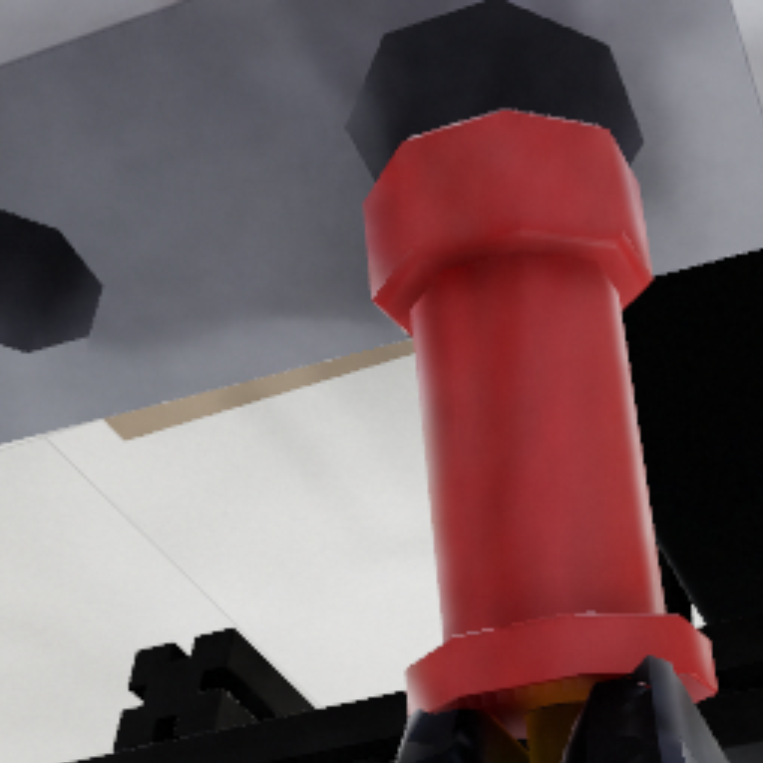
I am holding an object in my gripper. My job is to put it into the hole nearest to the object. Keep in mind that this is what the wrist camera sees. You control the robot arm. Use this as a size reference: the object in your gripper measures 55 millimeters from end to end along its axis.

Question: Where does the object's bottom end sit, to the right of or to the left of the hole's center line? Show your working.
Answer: Leading end at (500, 181), hole at (494, 134)
Gap along the axis ≈ 6.5 mm
Pushed straight in, it lands at (504, 129)
Its miss has a component of 8.9 px to the right
Scale that way ≈ 12.94 px/mm
Offset = 8.9 / 12.94 = 0.7 mm
=> Right
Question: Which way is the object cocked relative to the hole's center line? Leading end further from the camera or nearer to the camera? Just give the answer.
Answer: Nearer
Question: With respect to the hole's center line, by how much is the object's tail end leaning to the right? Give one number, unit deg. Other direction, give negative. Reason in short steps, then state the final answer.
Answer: Leading end at (500, 181)
30 mm back along its center line: (547, 565)
If it were straight, that would be at (478, 488)
The difference has a component of 79.0 px to the right
At about 15.46 px/mm, that's 79.0 / 15.46 = 5.1 mm
Its tail end leans asin(5.1 / 30) = 10° that way, so its leading end points to the left
=> +10
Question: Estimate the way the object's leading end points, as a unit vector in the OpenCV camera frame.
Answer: [-0.11, -0.95, 0.30]
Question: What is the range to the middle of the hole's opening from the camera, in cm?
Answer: 11.5 cm
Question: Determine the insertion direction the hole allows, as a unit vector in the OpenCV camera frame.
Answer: [0.03, -0.78, 0.62]
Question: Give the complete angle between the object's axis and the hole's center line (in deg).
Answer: 22
